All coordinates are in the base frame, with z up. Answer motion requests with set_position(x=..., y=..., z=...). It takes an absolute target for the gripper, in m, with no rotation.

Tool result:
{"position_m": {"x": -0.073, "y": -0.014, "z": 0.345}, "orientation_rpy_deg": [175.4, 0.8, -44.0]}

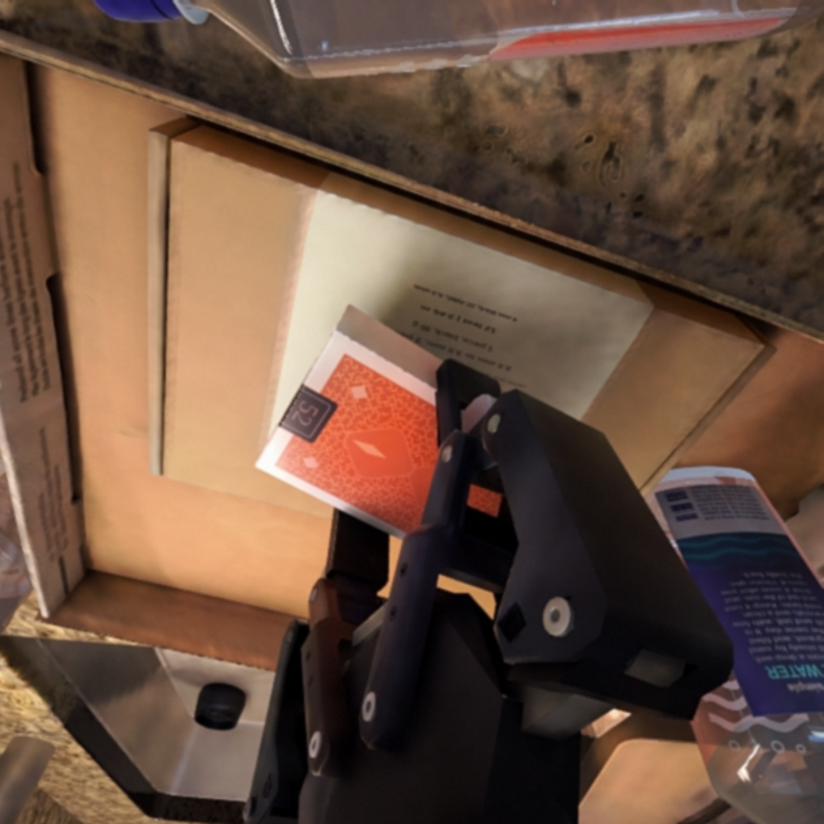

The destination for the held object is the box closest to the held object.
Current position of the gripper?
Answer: {"x": -0.073, "y": -0.014, "z": 0.345}

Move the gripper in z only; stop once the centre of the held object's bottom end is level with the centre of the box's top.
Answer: set_position(x=-0.073, y=-0.014, z=0.314)
